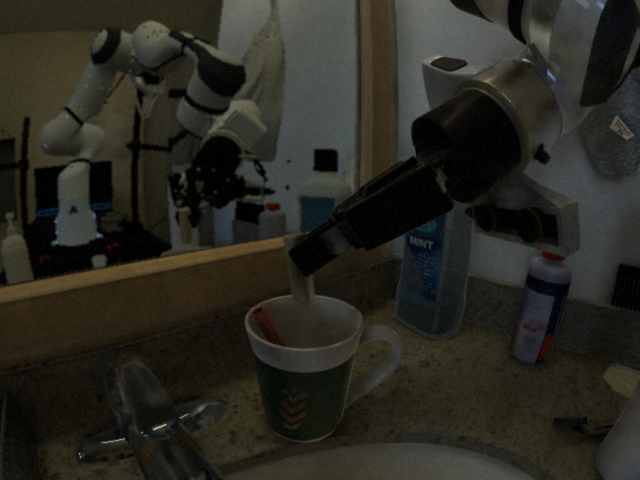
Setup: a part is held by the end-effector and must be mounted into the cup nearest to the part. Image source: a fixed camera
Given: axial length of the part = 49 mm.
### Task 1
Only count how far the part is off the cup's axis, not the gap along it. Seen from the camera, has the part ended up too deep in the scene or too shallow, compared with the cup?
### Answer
Too shallow
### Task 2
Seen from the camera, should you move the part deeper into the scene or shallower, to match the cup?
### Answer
Deeper
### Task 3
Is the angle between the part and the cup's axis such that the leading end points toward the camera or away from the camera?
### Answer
Toward
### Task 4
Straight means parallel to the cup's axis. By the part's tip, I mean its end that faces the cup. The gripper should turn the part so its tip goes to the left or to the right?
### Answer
So the tip goes to the left.
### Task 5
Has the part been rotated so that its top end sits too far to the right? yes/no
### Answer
no
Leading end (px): [304, 299]
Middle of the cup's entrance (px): [304, 317]
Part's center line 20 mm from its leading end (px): [300, 273]
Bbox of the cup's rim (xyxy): [248, 295, 359, 348]
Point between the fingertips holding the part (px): [297, 260]
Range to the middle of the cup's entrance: 22.8 cm
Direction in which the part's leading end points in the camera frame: [0.13, 0.98, 0.15]
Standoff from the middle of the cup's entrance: 0.0175 m
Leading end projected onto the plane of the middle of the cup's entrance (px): [304, 319]
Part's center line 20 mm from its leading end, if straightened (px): [304, 273]
